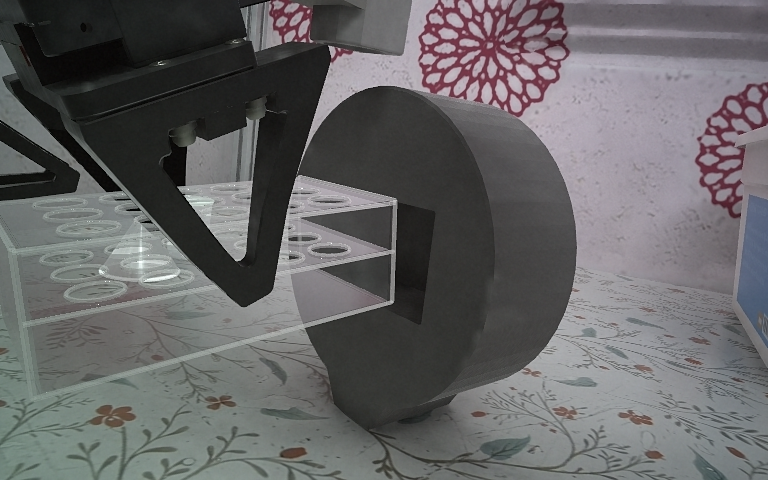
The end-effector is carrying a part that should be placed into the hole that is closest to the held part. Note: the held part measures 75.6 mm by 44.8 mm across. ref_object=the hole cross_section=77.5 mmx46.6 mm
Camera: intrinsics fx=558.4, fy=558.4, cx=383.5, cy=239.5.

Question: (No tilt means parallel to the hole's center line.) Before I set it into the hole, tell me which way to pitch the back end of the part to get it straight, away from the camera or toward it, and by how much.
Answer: Toward the camera by 2°
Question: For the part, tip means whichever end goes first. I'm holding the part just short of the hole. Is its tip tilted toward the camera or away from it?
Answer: Toward the camera.
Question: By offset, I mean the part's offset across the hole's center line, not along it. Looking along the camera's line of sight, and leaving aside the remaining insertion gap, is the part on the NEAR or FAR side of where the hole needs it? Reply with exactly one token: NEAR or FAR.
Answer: FAR
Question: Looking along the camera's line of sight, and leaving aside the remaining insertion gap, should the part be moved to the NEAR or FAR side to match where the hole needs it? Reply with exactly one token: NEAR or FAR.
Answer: NEAR
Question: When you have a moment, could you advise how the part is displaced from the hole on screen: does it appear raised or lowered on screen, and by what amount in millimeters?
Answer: Raised, 6.8 mm
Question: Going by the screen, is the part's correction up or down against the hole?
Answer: The correction is down on the screen.
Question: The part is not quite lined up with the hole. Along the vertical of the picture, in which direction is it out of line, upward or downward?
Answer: Upward
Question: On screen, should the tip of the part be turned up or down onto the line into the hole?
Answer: down
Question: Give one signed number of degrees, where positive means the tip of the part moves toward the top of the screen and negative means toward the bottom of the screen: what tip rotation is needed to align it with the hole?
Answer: -6
